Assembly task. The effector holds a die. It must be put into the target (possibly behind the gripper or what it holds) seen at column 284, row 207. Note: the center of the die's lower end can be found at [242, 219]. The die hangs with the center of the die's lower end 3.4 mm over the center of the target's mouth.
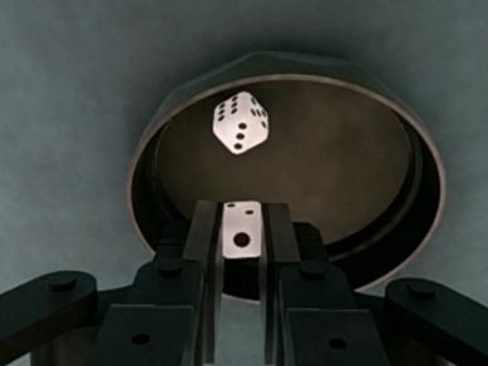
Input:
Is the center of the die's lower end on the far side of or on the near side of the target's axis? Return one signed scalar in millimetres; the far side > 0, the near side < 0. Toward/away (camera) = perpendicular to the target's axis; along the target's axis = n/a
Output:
0.8

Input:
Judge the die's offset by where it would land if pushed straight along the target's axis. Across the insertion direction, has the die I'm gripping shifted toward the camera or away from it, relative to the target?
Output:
It has shifted away from the camera.

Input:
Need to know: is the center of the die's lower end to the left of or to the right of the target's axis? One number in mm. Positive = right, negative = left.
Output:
-10.8

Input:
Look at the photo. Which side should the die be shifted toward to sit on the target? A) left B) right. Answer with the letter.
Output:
B

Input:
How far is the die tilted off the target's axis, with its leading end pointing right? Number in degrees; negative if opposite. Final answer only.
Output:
-1

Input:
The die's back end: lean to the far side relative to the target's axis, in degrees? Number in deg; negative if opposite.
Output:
-20

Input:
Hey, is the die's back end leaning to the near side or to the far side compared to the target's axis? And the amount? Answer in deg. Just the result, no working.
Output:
Near side, 20°
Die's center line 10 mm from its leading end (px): [241, 237]
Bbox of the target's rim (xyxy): [130, 80, 440, 301]
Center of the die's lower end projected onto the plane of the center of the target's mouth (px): [242, 209]
